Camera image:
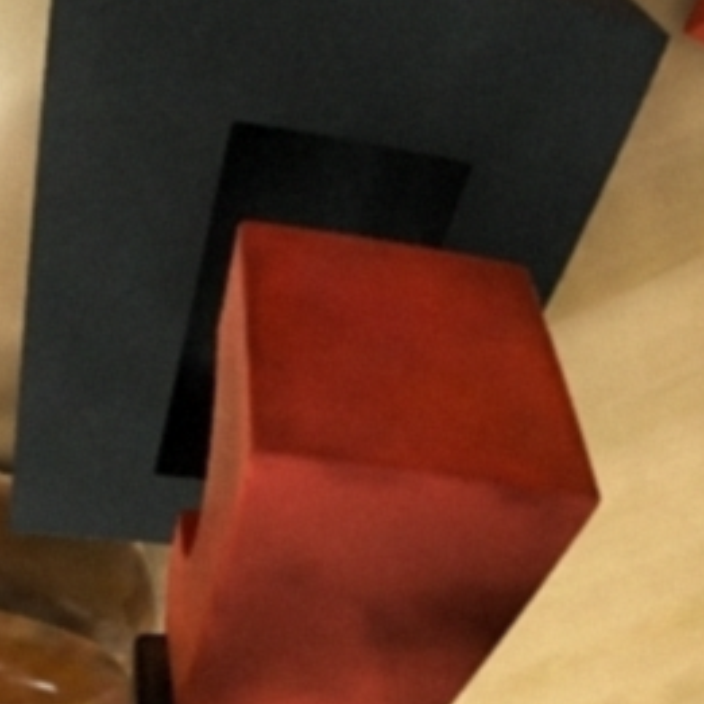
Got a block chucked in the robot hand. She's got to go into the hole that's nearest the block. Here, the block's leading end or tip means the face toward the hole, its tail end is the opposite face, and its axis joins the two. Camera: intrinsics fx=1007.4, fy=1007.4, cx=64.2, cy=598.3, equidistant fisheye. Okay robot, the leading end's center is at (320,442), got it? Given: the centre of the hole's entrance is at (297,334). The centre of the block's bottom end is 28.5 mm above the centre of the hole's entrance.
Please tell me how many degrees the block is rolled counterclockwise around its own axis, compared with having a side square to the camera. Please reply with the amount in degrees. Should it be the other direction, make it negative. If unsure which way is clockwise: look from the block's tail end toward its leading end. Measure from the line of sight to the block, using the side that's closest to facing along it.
-17.2
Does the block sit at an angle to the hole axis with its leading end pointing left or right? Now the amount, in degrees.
4.0° right
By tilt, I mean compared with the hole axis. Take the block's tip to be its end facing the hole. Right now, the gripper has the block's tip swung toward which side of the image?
Right
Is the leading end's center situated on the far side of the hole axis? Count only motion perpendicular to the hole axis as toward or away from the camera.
no
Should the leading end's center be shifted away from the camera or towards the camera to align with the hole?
away
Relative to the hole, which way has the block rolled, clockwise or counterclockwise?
counterclockwise
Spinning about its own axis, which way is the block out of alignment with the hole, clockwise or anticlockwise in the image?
It's out anticlockwise.
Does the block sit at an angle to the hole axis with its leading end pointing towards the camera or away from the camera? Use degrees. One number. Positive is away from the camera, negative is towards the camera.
-1.5
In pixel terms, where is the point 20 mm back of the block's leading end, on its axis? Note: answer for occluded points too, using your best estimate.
(330,553)
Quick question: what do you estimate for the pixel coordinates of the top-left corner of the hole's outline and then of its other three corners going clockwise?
(231,120), (473,163), (339,492), (153,474)
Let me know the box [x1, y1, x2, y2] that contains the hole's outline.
[153, 120, 473, 492]
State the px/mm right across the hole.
5.9
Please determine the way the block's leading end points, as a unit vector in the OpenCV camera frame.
[0.09, -0.84, 0.54]
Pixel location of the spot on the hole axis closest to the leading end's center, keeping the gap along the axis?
(321,457)
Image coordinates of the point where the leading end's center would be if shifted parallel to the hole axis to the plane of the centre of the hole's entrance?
(295,319)
